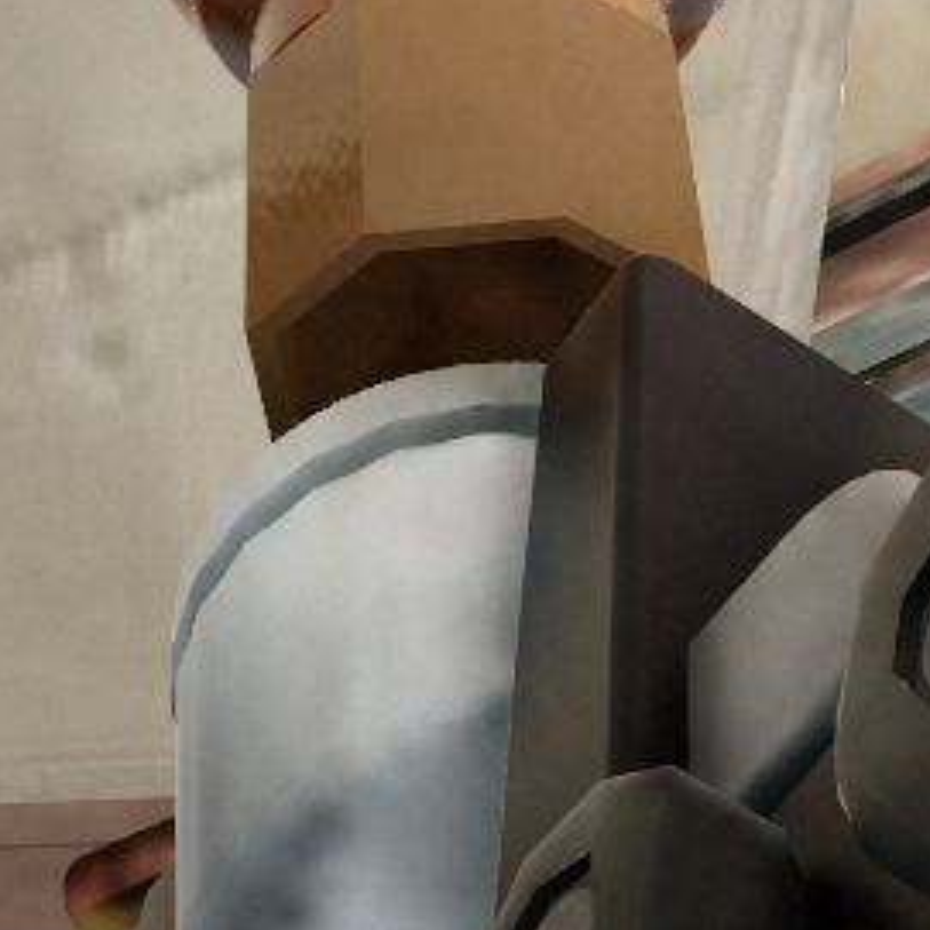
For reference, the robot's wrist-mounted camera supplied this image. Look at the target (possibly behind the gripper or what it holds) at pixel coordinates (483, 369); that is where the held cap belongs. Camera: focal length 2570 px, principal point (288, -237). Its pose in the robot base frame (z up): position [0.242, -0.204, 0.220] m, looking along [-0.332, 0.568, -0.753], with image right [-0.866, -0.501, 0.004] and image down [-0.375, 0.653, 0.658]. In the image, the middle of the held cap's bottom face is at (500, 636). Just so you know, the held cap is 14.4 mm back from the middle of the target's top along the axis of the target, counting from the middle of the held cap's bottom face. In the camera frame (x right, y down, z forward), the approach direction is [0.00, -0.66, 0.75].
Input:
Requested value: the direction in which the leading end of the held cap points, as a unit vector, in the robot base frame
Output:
[-0.17, 0.30, -0.94]
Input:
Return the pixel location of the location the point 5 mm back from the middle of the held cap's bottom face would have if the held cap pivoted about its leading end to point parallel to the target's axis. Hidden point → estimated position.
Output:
(508, 741)
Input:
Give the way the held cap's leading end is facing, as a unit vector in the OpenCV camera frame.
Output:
[0.00, -0.36, 0.93]
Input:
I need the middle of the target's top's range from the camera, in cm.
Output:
13.1 cm
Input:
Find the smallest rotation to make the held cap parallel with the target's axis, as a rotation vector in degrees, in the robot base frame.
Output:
[-17, -10, 0]
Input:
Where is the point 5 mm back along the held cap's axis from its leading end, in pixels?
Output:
(510, 714)
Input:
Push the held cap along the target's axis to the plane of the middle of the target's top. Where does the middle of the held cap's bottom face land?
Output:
(481, 368)
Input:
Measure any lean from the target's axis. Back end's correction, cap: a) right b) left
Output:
b
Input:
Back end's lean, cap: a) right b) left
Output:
a
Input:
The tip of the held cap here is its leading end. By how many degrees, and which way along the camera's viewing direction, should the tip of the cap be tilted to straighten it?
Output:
20.0° toward the camera
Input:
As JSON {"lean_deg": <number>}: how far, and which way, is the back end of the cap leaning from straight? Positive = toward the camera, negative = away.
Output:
{"lean_deg": 20.0}
